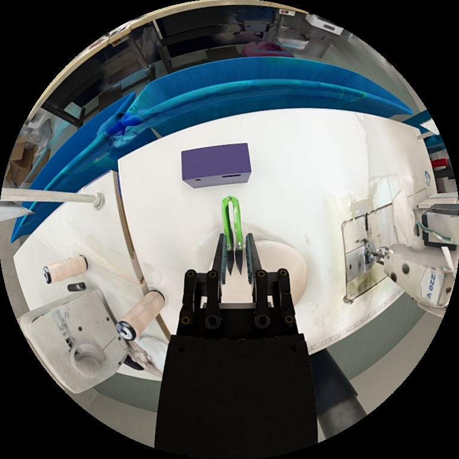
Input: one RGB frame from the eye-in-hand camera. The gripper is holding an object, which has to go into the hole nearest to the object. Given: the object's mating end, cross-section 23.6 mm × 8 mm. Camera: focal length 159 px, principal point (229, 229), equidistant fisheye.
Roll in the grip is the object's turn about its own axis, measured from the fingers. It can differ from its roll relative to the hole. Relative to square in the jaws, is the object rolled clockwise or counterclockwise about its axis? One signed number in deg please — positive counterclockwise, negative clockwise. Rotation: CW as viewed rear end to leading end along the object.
-2

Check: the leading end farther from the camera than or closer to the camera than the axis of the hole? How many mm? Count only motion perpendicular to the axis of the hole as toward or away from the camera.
Unclear from this view: probably between 6.0 mm closer and 15.0 mm farther. A closer look or another angle would help.
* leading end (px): (229, 196)
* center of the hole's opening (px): (231, 175)
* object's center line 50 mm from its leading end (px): (233, 235)
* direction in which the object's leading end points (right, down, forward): [-0.10, -0.99, -0.07]
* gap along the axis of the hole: 25.6 mm
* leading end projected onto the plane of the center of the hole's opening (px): (227, 176)
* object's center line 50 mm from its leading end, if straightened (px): (233, 235)
